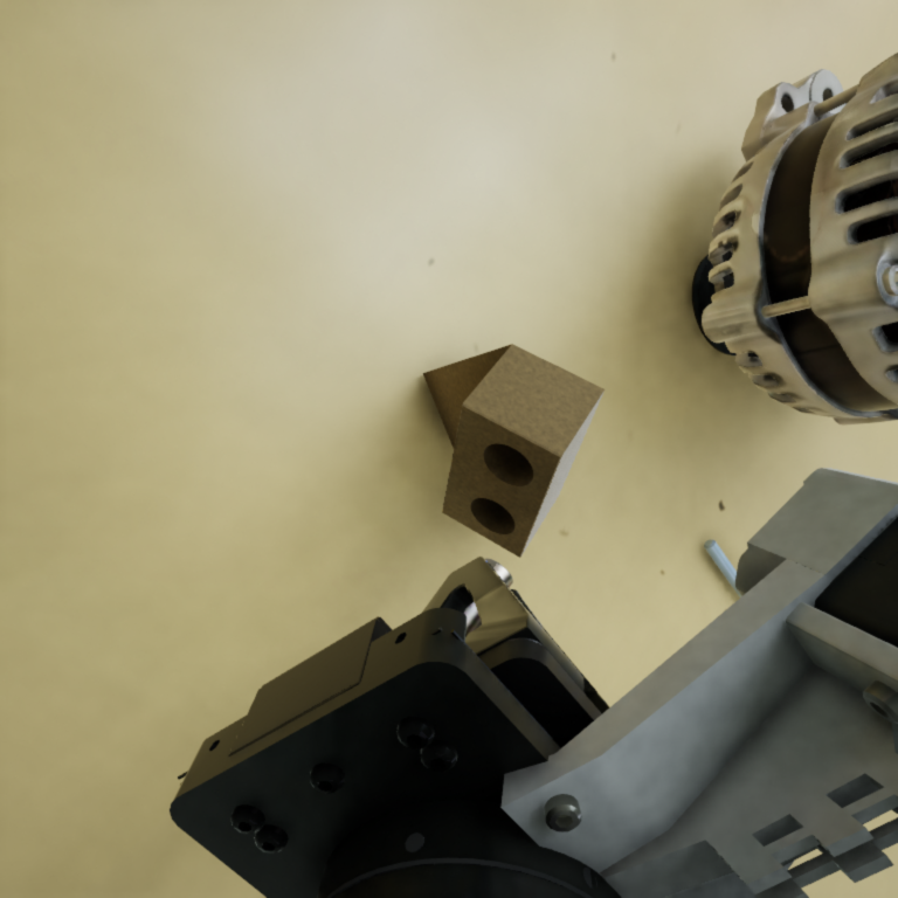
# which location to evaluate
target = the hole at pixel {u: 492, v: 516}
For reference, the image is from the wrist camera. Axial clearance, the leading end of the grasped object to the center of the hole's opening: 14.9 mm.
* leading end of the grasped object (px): (498, 570)
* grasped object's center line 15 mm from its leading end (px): (471, 605)
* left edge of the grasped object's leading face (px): (483, 558)
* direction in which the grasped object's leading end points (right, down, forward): [0.60, -0.67, 0.44]
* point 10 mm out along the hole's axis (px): (478, 537)
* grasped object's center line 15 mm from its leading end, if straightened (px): (475, 606)
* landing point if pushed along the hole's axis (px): (519, 537)

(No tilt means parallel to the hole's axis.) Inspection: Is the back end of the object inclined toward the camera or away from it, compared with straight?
The back end is inclined 7.8° away from the camera.

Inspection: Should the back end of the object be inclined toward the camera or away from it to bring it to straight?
The back end should be inclined 7.8° toward the camera.

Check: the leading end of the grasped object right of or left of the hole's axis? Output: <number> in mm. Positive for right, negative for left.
11.3

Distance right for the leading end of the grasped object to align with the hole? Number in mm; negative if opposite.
-11.3

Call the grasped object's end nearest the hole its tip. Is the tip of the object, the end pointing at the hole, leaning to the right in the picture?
Yes

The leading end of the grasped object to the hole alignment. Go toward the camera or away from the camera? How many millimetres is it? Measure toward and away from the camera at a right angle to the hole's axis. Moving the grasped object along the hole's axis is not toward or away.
toward, 1.8 mm
